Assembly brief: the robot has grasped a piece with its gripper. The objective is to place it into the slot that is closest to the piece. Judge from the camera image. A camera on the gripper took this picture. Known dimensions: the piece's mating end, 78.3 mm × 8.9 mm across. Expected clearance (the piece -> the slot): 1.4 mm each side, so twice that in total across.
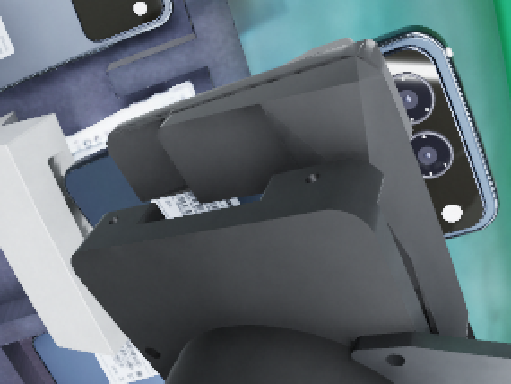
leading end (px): x=108, y=240
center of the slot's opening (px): x=90, y=230
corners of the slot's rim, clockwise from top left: x=46, y=160, x=62, y=148, x=129, y=290, x=116, y=305
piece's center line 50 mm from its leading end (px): x=197, y=214
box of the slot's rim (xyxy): [46, 148, 129, 305]
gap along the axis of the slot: 16.7 mm
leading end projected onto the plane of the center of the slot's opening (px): x=82, y=240

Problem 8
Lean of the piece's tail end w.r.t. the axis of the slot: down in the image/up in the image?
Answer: up

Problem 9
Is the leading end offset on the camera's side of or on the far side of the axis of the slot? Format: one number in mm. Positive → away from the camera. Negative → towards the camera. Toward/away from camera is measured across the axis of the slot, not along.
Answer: -5.0

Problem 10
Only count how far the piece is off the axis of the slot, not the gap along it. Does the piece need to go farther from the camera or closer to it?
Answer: Farther from the camera, by 5.0 mm.

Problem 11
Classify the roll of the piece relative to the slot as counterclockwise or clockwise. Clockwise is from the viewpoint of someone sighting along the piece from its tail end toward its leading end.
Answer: counterclockwise
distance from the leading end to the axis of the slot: 6.8 mm
